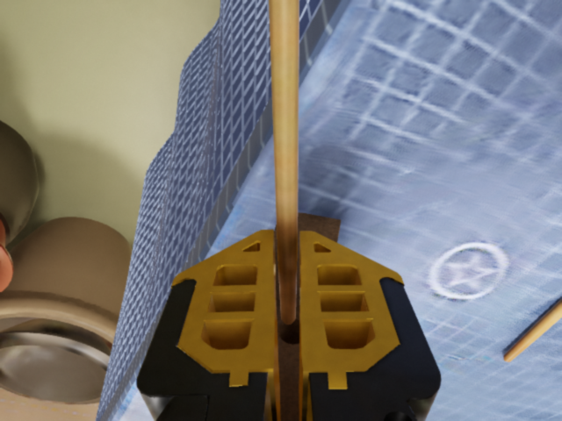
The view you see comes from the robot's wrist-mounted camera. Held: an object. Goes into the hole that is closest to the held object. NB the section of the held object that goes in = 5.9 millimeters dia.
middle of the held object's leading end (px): (288, 321)
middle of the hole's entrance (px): (292, 331)
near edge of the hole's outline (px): (291, 344)
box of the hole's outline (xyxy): [278, 318, 307, 344]
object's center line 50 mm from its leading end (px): (286, 203)
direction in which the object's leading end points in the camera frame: [0.02, 0.79, 0.61]
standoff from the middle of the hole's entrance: 7 mm
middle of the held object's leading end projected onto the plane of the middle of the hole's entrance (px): (287, 331)
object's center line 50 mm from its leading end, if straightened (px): (299, 223)
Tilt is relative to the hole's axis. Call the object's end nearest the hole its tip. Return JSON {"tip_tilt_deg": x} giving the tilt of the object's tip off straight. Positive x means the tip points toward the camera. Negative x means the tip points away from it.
{"tip_tilt_deg": 9}
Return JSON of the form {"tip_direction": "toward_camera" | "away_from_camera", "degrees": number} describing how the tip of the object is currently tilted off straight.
{"tip_direction": "toward_camera", "degrees": 9}
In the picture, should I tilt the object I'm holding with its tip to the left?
Yes
